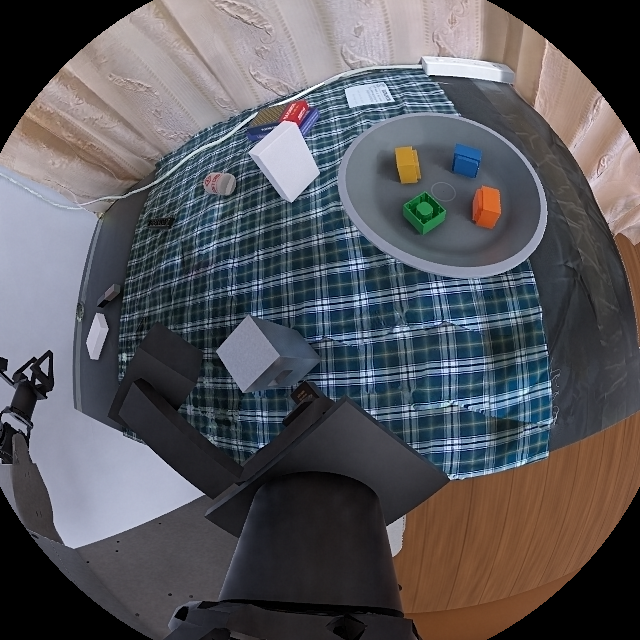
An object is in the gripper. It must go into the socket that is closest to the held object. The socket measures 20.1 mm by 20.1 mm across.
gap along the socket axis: 16.4 mm

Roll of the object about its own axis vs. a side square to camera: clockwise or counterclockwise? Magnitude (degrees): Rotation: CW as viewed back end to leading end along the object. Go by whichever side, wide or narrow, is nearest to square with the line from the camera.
20° counterclockwise

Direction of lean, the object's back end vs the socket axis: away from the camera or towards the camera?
towards

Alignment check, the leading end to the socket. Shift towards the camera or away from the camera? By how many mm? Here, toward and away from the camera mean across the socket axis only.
Hard to tell from this view: probably between 10.0 mm towards and 3.0 mm away. A closer look or another angle would help.
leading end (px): (301, 387)
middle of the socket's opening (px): (280, 378)

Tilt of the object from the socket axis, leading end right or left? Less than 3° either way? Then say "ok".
ok
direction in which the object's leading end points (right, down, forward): [-0.62, -0.63, 0.47]
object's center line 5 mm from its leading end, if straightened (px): (304, 392)
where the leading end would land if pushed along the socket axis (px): (289, 373)
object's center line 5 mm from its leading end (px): (304, 392)

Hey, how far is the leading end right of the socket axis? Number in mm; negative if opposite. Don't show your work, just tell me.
8.4

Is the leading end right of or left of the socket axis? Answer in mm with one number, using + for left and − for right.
-8.4
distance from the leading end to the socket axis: 9.6 mm
